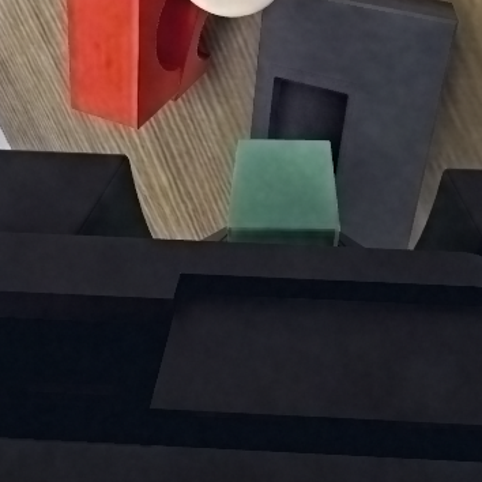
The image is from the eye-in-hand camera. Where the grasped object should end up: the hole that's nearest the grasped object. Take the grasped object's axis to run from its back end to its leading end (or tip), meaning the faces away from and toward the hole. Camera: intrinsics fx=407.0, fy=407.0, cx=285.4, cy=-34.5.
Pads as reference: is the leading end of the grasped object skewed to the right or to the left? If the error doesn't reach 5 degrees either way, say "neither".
neither

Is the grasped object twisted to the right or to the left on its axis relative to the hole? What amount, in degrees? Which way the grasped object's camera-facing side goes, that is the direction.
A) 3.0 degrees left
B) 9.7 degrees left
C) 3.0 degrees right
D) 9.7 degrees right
A

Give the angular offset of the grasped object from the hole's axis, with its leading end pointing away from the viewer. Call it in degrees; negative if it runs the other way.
-9.2

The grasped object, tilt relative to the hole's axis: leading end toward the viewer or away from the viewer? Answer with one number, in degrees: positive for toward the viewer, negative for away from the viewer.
9.2

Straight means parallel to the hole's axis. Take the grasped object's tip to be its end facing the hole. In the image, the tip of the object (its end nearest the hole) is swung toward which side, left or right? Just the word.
left

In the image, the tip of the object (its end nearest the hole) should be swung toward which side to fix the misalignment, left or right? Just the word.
right
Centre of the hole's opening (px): (301, 150)
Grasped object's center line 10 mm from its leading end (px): (282, 227)
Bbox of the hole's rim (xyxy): [260, 76, 348, 221]
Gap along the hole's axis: 28.9 mm
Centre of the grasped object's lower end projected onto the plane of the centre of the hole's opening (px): (301, 147)
